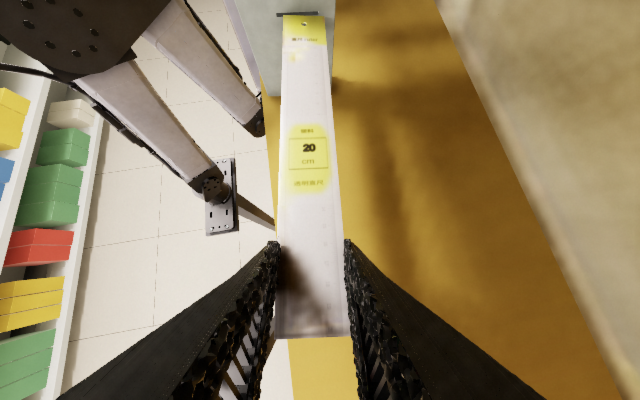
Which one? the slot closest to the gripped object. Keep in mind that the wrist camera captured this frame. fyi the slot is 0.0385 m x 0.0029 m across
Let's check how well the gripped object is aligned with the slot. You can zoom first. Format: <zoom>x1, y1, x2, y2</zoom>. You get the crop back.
<zoom>230, 0, 410, 180</zoom>
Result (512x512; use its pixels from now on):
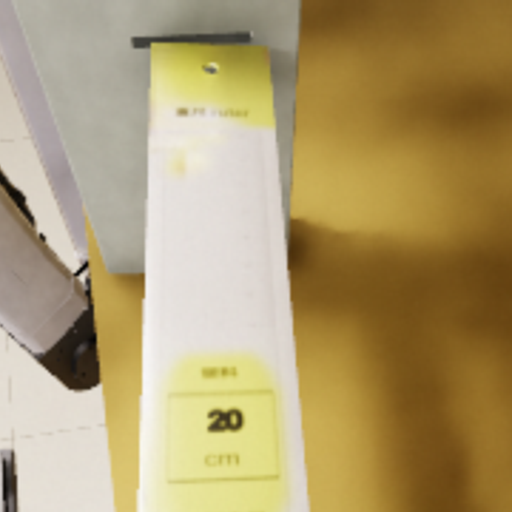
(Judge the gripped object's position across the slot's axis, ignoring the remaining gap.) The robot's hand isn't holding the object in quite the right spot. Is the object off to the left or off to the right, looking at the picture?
It's off to the right.
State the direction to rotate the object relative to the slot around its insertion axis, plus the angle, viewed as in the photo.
counterclockwise, 3°
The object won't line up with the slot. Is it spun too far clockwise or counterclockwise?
It's spun 3° too far clockwise.
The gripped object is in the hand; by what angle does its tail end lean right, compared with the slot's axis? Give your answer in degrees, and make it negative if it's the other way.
0
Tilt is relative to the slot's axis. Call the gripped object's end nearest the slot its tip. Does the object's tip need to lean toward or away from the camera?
It needs to lean toward the camera.
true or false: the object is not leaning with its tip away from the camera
false
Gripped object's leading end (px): (210, 46)
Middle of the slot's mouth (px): (191, 39)
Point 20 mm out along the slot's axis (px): (192, 84)
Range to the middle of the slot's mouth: 24.1 cm
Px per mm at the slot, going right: 3.1
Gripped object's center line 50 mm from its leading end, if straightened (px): (213, 164)
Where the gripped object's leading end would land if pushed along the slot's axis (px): (210, 40)
